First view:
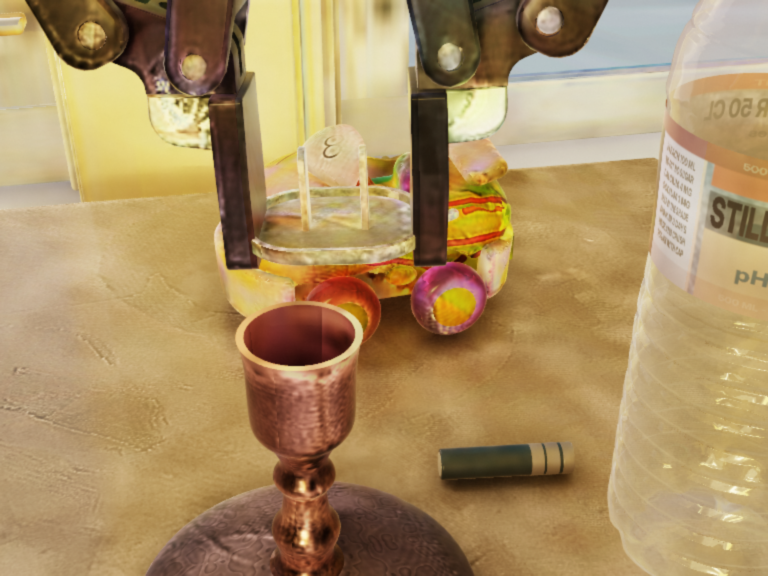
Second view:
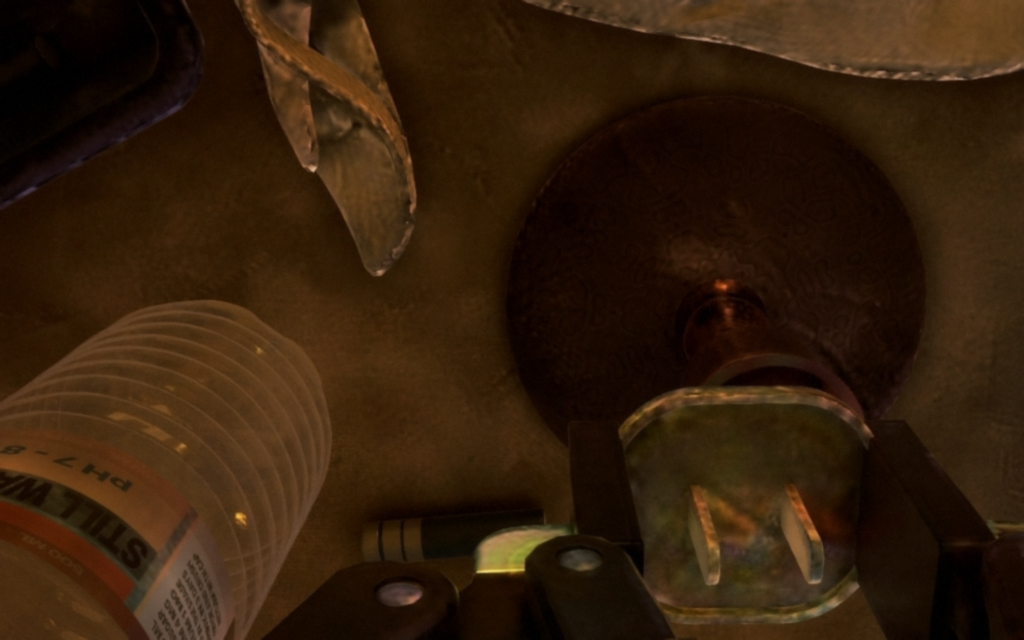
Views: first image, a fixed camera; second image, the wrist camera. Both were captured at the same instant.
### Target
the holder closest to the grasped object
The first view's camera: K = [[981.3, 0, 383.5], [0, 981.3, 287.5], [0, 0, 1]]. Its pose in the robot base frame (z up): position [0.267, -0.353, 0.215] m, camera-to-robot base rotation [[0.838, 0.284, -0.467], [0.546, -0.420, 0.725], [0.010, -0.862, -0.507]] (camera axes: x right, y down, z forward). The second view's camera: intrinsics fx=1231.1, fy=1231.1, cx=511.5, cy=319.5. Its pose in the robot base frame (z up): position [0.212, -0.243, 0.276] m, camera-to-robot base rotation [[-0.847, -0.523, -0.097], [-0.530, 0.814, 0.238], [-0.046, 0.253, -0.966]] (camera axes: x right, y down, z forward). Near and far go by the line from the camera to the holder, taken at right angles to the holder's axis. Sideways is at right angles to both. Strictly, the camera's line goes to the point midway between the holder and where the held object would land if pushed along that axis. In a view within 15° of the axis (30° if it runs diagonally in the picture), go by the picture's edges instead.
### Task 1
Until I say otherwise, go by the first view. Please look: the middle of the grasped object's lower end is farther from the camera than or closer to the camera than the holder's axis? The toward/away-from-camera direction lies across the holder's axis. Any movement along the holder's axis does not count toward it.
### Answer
Closer
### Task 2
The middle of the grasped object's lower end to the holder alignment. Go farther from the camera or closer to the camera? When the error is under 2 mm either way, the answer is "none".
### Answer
Farther
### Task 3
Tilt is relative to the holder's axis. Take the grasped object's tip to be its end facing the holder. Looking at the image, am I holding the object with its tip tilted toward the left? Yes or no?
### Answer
No
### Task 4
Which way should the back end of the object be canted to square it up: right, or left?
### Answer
It should be canted right.
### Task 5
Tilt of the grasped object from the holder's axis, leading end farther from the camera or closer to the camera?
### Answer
Closer
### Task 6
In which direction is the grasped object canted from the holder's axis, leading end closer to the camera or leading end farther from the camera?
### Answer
Closer
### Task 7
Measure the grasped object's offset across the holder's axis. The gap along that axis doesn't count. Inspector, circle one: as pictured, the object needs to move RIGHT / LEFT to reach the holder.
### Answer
Left
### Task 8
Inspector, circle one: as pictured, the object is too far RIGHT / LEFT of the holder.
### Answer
Right
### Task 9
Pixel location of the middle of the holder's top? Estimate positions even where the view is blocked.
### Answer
[299, 333]
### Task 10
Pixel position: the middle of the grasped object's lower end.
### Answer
[336, 230]
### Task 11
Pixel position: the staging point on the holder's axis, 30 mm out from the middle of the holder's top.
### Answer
[294, 217]
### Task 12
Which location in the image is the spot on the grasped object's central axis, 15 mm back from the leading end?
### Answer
[332, 165]
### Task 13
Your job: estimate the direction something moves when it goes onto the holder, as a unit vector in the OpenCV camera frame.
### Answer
[-0.01, 0.86, 0.51]
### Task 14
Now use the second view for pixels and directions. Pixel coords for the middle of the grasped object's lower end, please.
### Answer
[738, 501]
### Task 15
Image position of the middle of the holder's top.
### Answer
[773, 443]
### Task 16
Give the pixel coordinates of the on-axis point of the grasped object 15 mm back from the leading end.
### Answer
[759, 553]
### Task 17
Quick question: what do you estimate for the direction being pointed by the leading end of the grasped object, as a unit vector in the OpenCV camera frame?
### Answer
[0.00, -0.30, 0.96]
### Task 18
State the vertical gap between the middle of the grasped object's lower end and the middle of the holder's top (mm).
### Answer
28.0 mm
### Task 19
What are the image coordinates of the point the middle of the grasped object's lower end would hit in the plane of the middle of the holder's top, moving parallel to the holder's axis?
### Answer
[715, 431]
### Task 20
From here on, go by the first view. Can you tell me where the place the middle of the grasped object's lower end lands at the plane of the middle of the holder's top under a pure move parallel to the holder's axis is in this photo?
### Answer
[338, 339]
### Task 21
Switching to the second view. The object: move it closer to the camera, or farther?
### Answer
Farther
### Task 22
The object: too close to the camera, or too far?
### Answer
Too close
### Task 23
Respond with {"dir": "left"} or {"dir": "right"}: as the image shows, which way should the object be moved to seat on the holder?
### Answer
{"dir": "right"}
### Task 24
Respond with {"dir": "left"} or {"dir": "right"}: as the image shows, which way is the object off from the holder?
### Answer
{"dir": "left"}
